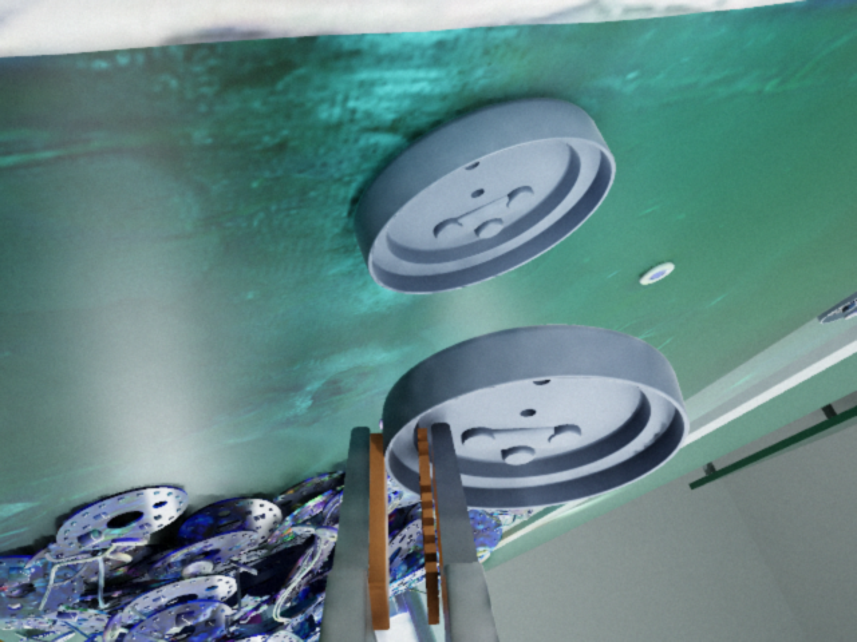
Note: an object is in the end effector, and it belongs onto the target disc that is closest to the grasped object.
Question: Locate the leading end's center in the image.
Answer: (525, 399)

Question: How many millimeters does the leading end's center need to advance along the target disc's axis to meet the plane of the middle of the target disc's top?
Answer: 42.3 mm

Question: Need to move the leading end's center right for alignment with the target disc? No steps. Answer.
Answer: yes

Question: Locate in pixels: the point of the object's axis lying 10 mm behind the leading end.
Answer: (532, 440)

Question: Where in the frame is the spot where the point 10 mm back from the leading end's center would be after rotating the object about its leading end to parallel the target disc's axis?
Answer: (544, 441)

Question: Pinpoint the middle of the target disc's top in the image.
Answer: (493, 226)

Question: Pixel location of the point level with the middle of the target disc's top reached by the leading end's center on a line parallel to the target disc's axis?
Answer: (455, 241)

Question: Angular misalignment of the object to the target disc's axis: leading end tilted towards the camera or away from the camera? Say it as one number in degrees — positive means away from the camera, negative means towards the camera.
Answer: 17

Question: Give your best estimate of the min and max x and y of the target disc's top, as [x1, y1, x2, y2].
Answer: [367, 136, 615, 294]

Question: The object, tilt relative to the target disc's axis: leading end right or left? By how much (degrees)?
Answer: 13° right
